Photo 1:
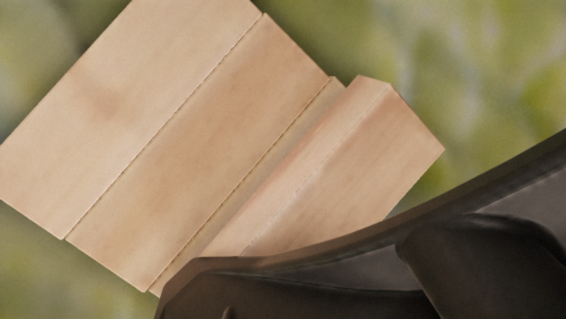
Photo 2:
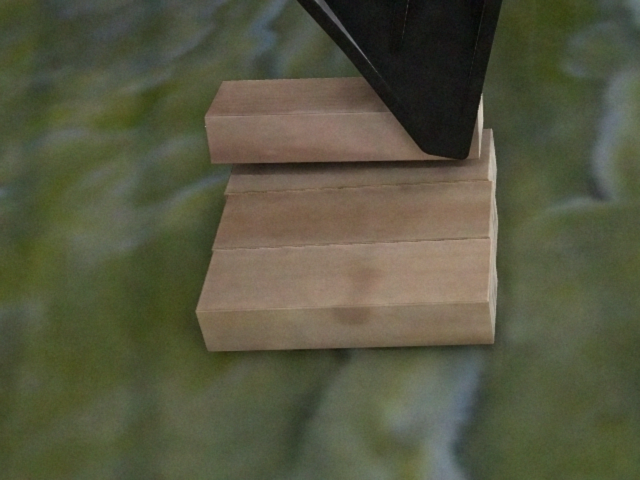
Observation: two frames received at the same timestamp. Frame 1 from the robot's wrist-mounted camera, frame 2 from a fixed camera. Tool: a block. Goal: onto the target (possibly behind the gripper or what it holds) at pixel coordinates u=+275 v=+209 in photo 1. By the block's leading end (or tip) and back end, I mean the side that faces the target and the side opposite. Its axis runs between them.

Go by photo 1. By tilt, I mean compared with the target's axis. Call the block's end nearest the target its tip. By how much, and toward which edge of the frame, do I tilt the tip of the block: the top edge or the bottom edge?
9° toward the bottom edge

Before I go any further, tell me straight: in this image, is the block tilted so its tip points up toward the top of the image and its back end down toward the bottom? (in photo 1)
Yes

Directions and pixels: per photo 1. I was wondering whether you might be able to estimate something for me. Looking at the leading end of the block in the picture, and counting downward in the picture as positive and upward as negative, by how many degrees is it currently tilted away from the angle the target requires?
-9°

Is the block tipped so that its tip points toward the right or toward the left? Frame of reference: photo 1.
Its tip points toward the left.

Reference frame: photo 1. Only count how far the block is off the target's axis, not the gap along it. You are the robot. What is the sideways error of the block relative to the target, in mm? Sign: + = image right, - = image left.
+3.0 mm

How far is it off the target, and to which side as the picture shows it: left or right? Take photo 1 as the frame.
3.0 mm to the right

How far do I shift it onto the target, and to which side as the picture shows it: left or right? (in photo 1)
3.0 mm to the left
